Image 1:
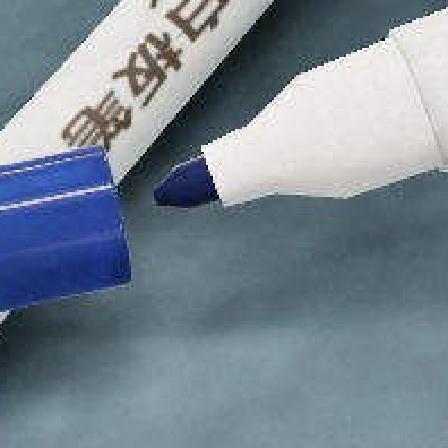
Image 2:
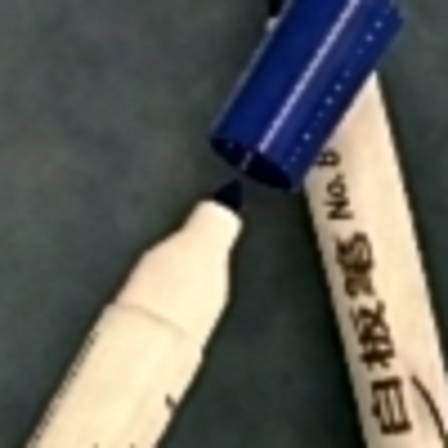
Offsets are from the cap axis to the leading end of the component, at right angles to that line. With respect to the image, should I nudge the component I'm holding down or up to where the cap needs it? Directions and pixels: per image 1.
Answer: down
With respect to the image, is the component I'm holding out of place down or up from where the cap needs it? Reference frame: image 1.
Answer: up
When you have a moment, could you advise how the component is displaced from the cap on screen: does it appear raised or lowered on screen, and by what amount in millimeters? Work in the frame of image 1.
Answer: Raised, 1 mm
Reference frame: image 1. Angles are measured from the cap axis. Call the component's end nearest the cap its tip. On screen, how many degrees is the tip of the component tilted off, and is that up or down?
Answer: 8°, down
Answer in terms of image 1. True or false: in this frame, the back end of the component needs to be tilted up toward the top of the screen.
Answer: False
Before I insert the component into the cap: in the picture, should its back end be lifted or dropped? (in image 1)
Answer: Dropped
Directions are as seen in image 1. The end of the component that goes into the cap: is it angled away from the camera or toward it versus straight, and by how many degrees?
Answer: Away from the camera, 9°
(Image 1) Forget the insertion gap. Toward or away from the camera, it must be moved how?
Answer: Away from the camera
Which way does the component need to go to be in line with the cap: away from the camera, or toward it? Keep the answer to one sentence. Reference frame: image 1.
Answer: It needs to go away from the camera.
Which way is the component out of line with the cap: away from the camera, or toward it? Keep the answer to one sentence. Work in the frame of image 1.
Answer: It is out of line toward the camera.
